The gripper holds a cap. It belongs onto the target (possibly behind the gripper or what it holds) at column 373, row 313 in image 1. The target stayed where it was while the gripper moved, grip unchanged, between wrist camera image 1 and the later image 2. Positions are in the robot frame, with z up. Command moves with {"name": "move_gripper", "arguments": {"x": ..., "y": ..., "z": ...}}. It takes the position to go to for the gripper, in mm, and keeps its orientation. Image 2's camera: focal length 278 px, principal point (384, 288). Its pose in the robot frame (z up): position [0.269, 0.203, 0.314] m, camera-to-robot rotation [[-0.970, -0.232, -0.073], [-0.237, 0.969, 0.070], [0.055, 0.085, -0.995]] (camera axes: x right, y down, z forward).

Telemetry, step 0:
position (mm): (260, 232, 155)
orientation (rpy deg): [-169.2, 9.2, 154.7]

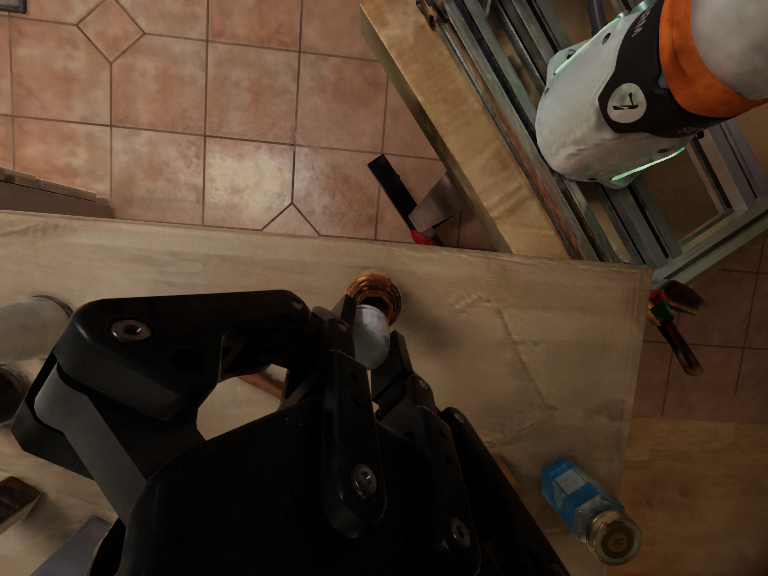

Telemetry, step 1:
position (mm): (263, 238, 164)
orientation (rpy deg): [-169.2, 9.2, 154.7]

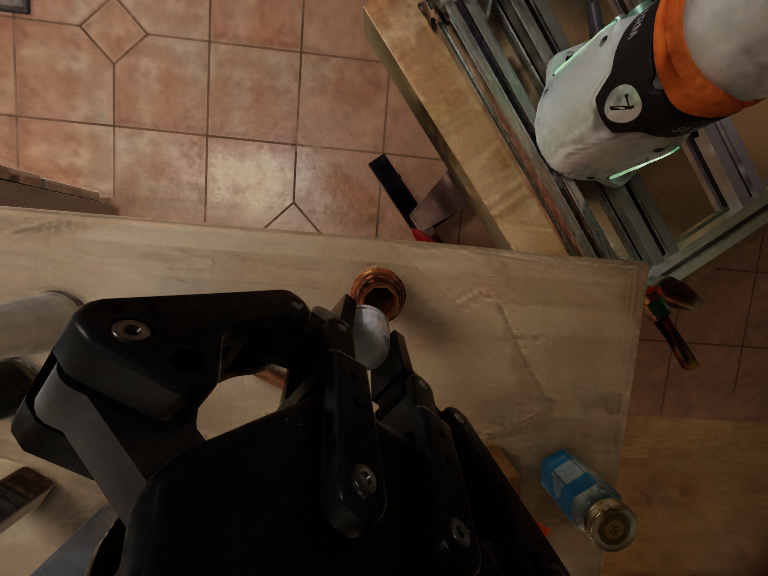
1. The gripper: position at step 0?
(260, 232, 155)
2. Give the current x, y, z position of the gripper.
(263, 238, 164)
